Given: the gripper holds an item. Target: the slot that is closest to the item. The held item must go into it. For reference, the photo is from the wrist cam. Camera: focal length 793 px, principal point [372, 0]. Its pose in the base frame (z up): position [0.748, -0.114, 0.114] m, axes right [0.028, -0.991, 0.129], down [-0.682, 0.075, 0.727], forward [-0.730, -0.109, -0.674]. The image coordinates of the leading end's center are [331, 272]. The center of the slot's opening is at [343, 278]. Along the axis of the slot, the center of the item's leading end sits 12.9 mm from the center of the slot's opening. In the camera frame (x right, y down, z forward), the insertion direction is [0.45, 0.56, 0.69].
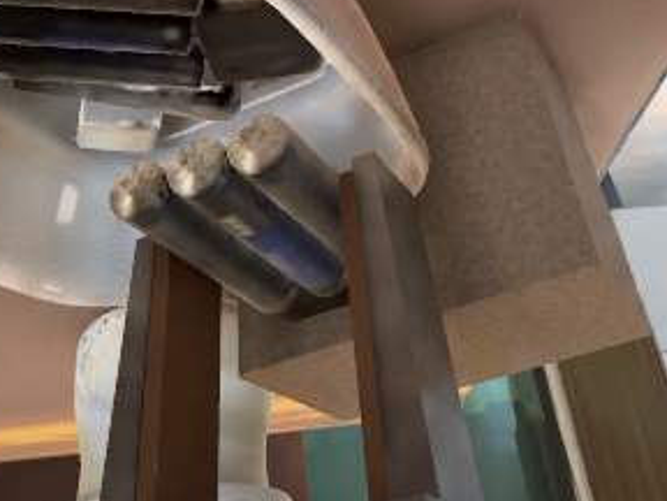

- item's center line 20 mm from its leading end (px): [274, 228]
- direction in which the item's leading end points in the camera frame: [0.43, 0.60, 0.68]
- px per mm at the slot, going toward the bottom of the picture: 5.3
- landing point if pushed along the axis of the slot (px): [363, 294]
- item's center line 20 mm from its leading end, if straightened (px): [272, 233]
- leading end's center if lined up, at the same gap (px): [310, 256]
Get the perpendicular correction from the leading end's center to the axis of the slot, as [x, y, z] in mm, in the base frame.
[-1.9, 3.5, -4.5]
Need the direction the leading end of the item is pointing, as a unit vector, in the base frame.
[-0.89, -0.45, 0.03]
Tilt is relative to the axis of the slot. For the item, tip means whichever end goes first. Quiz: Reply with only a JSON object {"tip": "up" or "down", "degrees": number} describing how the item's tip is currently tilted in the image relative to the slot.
{"tip": "down", "degrees": 2}
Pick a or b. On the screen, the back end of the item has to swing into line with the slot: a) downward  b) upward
a
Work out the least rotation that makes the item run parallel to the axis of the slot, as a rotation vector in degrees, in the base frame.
[1, -2, 1]
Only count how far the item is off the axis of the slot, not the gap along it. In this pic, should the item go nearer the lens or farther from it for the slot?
Farther
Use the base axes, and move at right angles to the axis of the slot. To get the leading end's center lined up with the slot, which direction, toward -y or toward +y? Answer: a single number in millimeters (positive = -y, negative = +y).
-3.5
